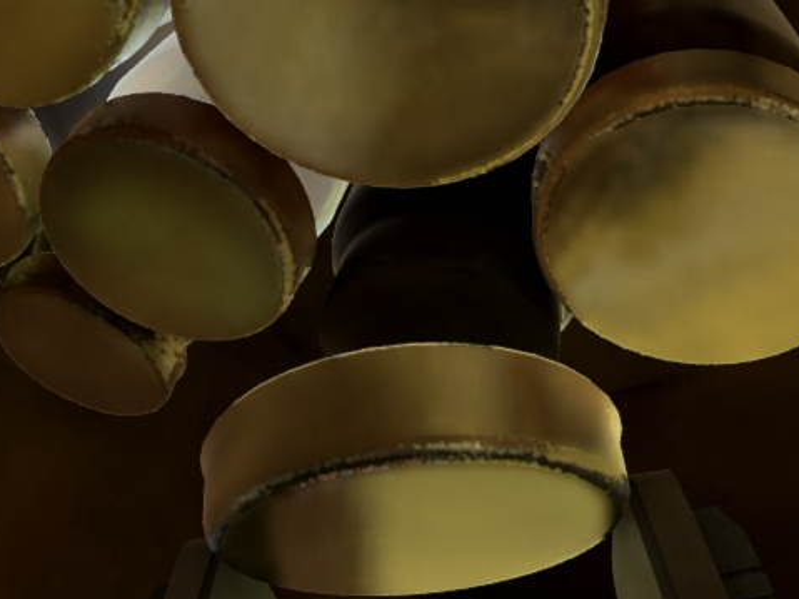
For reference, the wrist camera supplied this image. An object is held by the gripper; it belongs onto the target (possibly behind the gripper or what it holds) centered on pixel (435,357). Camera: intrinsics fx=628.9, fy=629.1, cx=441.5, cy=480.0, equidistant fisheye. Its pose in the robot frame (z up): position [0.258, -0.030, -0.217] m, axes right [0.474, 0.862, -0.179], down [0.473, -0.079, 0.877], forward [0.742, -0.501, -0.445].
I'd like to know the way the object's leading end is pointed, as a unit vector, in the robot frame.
[-0.19, -0.21, -0.96]
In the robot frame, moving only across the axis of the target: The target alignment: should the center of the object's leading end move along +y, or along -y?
-y
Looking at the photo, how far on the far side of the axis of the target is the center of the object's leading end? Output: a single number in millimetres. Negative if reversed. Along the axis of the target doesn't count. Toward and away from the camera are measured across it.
-20.4
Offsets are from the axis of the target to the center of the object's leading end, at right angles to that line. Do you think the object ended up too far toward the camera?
Yes
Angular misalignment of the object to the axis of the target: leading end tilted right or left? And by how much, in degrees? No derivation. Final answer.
16° left
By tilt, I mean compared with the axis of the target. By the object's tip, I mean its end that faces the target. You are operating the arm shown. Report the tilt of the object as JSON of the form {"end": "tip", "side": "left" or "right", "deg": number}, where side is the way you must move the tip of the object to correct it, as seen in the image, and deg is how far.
{"end": "tip", "side": "right", "deg": 16}
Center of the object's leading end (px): (412, 464)
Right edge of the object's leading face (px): (604, 459)
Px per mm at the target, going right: 5.7
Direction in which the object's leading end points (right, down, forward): [-0.10, -0.91, 0.40]
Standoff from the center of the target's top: 32.3 mm
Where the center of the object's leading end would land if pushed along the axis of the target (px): (456, 279)
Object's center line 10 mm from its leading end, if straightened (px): (395, 539)
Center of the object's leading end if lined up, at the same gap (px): (396, 524)
